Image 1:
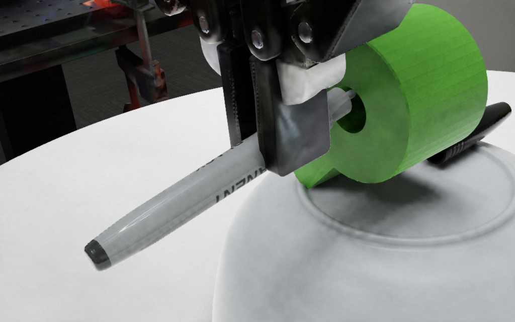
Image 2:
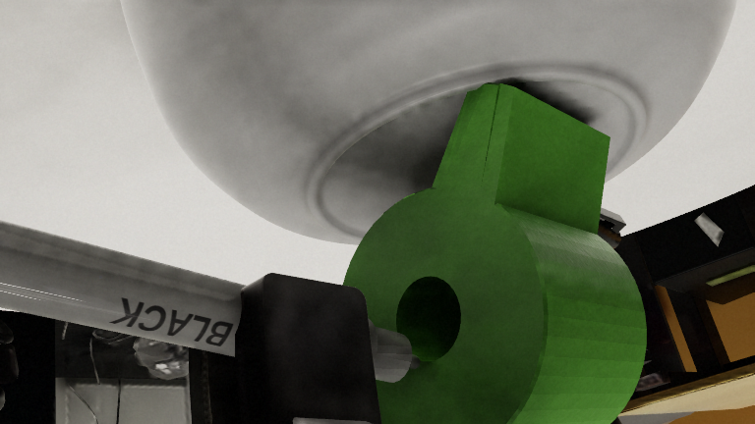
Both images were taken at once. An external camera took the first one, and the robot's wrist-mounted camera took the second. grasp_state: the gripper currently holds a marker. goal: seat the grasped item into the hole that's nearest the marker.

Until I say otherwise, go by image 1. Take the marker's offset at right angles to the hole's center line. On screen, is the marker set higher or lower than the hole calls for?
higher

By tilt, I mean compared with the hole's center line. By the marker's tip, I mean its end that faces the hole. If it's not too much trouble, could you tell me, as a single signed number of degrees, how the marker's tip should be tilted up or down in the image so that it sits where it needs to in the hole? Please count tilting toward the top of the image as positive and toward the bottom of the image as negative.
-8°

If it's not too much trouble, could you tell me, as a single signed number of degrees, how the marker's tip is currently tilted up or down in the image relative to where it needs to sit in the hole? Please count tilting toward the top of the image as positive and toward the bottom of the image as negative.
+8°

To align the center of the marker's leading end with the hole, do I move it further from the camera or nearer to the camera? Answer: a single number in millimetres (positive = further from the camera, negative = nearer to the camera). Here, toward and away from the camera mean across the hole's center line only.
7.7

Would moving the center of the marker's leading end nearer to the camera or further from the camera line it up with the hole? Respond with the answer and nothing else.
Further

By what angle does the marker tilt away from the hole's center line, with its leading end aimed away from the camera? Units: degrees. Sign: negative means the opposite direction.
-3

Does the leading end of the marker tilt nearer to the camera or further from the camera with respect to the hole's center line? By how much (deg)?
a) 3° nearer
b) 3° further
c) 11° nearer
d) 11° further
a
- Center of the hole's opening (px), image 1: [347, 109]
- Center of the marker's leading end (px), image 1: [354, 91]
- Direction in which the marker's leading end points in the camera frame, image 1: [0.75, -0.48, 0.46]
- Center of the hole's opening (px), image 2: [427, 318]
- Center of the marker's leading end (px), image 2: [418, 363]
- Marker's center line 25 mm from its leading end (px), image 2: [320, 339]
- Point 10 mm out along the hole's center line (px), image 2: [393, 314]
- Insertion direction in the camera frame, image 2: [0.70, 0.17, 0.70]
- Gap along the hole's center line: 0.8 mm
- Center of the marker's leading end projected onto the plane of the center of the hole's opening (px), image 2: [420, 363]
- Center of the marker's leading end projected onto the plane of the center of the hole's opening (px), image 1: [356, 91]

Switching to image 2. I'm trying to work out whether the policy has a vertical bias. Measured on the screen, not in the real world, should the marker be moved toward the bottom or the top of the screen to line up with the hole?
Top

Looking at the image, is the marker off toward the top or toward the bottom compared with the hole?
It's off toward the bottom of the image.
